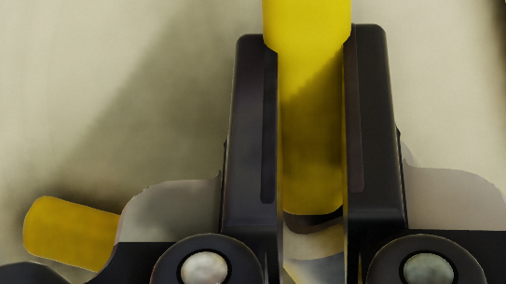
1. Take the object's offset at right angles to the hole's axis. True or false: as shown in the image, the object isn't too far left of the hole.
False
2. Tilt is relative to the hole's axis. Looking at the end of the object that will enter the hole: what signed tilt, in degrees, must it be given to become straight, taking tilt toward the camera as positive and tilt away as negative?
11°
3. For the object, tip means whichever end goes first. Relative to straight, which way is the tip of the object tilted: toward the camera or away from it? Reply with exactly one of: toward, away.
away
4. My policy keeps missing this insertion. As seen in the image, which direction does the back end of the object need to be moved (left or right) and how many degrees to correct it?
Left, 25 degrees
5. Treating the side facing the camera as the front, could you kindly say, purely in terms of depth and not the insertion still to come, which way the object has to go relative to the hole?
Toward the back
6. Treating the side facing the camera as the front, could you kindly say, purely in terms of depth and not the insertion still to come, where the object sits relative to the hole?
In front of it
